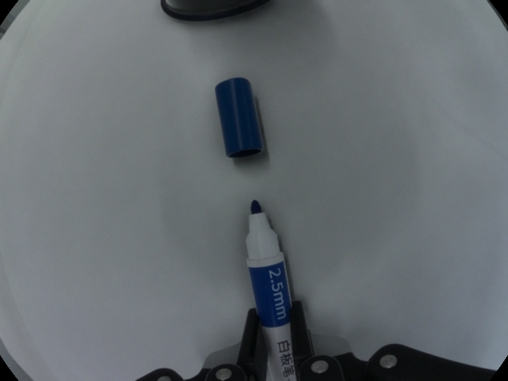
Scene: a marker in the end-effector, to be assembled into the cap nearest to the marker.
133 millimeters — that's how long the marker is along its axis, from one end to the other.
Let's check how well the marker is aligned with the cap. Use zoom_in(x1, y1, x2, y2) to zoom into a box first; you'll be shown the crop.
zoom_in(150, 100, 330, 280)
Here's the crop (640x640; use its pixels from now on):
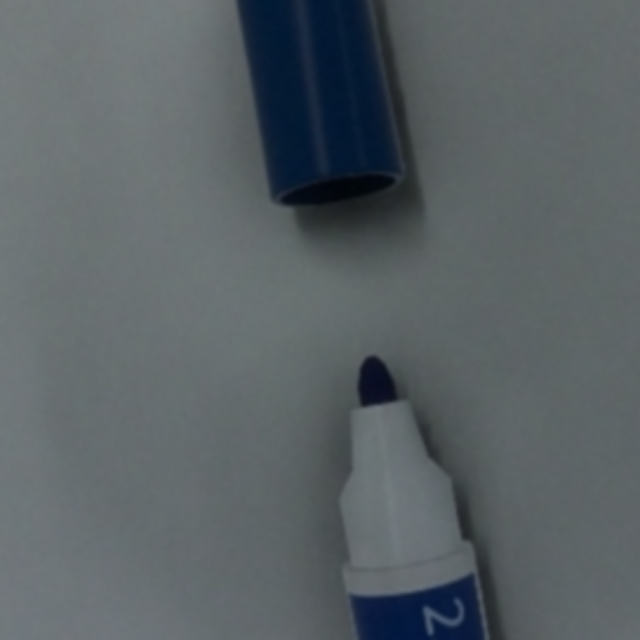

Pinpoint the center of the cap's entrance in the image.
(338, 190)

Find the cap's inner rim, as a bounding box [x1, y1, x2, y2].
[281, 174, 395, 205]

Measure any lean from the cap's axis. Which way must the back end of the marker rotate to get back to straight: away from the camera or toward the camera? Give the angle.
Away from the camera, 7°

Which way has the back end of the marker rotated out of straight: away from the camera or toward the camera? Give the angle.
Toward the camera, 7°

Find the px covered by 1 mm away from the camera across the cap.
1.7

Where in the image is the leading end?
(370, 355)

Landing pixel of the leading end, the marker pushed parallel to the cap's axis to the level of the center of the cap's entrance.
(341, 193)

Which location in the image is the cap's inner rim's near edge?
(335, 178)

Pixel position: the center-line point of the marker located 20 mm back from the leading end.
(400, 521)

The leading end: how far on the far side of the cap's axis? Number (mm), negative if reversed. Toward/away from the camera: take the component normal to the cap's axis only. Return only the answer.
+2

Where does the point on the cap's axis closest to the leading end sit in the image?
(368, 356)

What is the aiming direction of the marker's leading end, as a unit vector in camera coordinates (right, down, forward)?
[-0.18, -0.97, 0.15]
